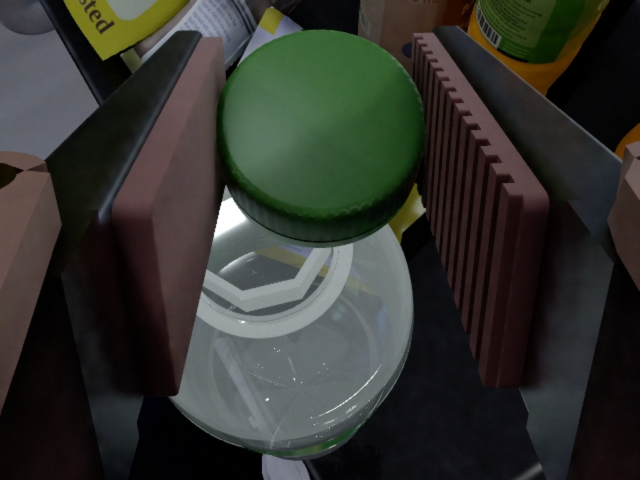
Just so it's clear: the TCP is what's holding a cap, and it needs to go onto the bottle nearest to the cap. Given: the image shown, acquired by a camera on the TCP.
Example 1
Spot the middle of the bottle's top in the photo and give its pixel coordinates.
(255,225)
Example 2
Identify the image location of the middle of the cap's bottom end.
(319,154)
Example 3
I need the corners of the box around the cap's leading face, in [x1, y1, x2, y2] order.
[222, 68, 417, 248]
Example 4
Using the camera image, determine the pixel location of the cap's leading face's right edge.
(416,143)
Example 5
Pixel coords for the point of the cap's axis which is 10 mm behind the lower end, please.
(320,123)
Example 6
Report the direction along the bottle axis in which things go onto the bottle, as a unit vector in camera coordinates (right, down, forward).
[0.00, 0.31, 0.95]
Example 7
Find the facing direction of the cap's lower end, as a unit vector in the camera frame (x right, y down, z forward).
[-0.01, 0.31, 0.95]
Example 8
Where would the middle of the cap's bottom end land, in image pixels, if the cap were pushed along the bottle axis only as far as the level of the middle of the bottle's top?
(320,175)
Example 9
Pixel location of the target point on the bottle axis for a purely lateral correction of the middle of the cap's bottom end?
(250,207)
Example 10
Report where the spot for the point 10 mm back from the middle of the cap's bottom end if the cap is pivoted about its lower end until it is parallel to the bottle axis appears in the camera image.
(319,122)
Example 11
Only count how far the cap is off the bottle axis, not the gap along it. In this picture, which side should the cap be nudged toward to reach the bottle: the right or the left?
It should be nudged toward the left.
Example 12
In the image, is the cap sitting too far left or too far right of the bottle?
Right
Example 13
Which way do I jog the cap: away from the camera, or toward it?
toward
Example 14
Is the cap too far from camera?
Yes
